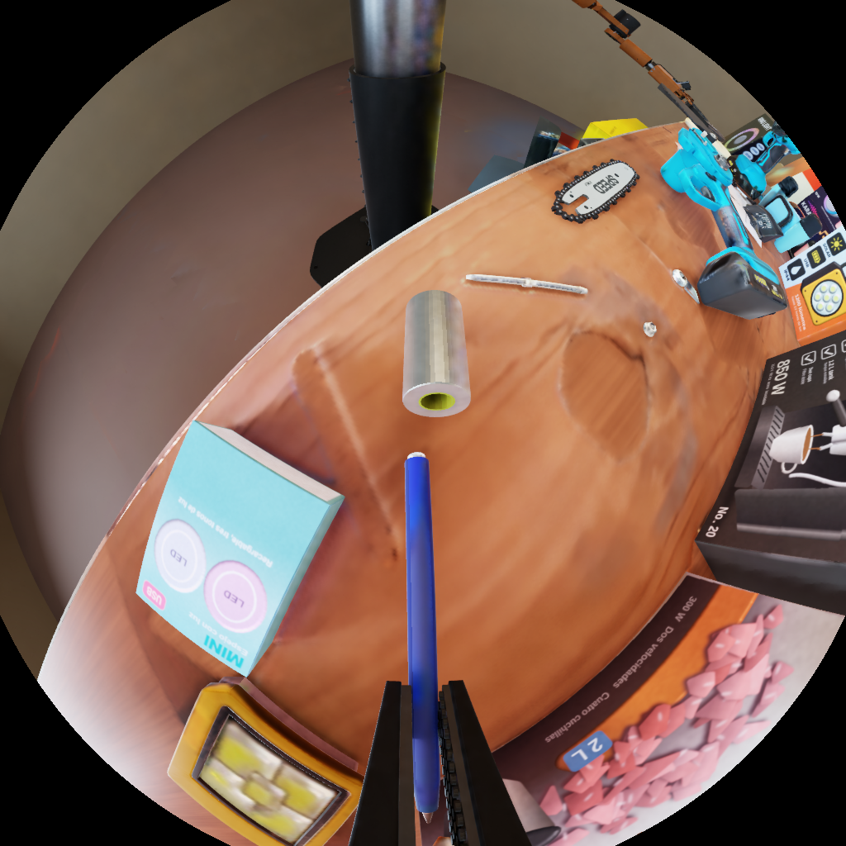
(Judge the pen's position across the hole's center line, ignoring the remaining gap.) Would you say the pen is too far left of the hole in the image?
Yes

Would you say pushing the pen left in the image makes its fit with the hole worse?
Yes

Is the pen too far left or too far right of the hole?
left

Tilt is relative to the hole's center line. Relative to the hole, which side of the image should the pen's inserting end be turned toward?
Right

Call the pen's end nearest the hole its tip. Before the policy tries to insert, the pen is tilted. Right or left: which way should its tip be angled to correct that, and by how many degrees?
Right, 2 degrees

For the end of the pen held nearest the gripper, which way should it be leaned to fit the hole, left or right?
left

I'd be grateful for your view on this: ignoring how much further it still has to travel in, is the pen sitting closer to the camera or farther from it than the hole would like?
farther

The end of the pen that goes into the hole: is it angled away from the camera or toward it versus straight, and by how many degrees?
Away from the camera, 7°

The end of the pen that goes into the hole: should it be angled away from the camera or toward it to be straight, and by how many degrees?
Toward the camera, 7°

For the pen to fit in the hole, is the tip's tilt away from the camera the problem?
Yes
